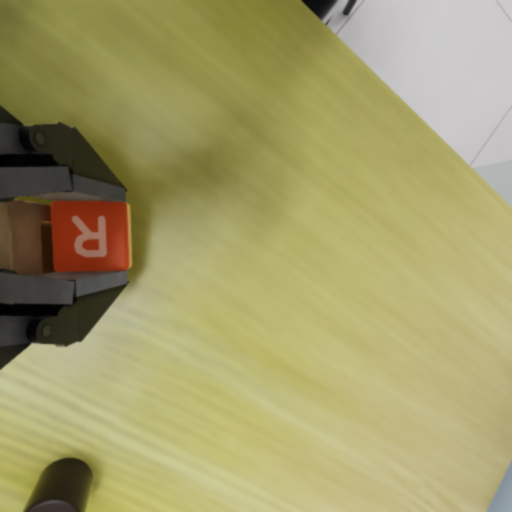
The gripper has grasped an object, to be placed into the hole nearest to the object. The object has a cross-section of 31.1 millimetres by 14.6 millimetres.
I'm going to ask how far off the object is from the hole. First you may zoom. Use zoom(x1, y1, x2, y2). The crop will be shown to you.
zoom(0, 130, 240, 370)
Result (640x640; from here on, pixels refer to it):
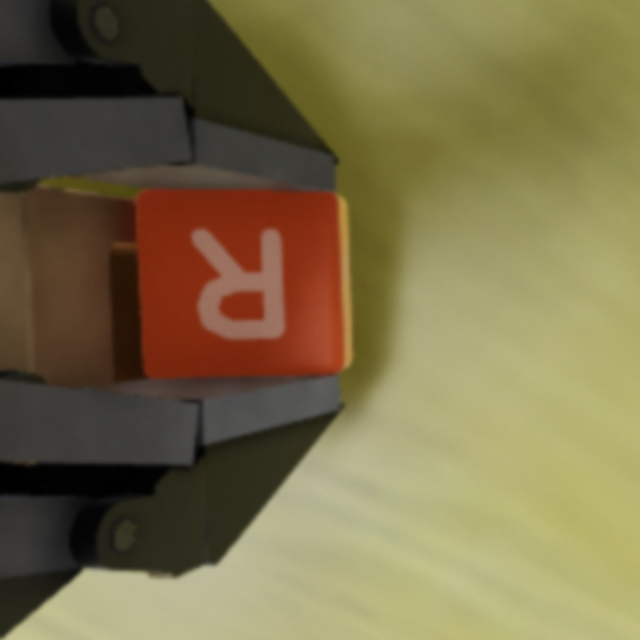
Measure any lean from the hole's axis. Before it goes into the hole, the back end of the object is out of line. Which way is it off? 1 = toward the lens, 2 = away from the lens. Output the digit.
2
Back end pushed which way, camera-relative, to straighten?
Toward the camera.
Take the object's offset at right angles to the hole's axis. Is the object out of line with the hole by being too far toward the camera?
No
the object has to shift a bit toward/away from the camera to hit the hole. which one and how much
toward, 1 mm
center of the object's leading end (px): (150, 285)
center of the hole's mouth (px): (140, 341)
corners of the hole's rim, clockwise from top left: (108, 242), (162, 245), (169, 430), (116, 446)
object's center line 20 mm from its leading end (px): (278, 283)
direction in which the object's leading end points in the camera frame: [-0.98, 0.03, -0.22]
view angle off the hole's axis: 61°
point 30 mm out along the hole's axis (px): (321, 339)
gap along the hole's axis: 0.1 cm
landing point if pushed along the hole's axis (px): (143, 285)
